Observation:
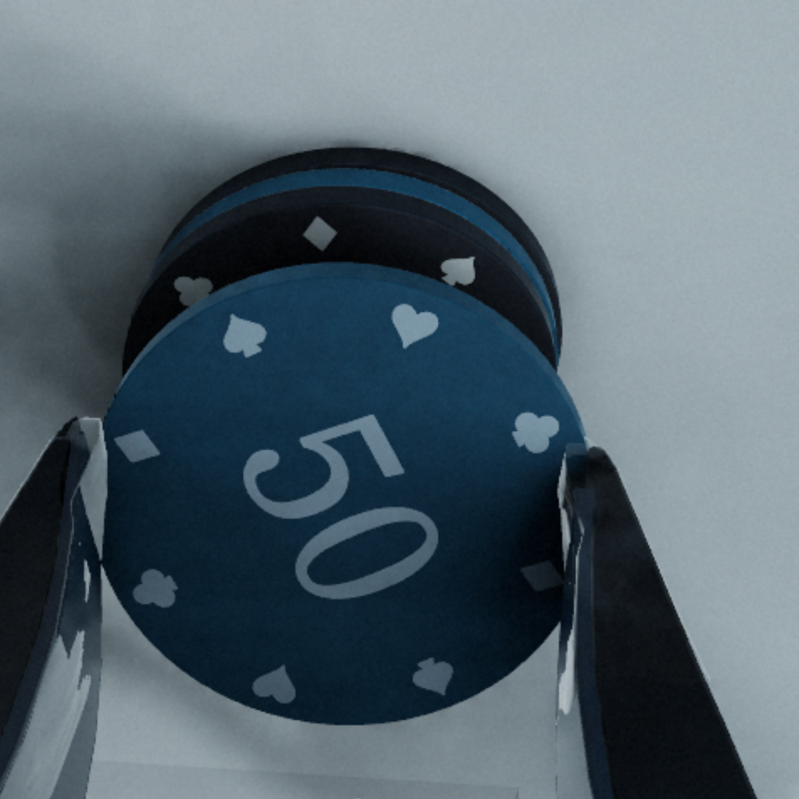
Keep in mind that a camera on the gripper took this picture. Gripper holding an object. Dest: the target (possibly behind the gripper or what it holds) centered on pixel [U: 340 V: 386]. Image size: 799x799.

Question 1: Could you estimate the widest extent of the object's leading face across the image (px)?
496
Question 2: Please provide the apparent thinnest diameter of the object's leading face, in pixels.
437
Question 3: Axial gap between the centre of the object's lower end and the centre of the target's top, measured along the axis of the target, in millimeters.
19.6 mm
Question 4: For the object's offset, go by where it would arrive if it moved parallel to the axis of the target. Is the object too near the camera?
Yes
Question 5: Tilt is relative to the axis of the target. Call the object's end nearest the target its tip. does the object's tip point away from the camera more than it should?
yes
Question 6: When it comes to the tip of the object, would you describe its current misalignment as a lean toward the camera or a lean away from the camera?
Away
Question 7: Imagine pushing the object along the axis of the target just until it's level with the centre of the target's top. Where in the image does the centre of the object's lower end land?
(350, 338)
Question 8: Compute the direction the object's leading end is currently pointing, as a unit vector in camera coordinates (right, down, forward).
[0.02, -0.31, 0.95]
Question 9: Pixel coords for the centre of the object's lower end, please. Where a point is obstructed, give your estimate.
(344, 492)
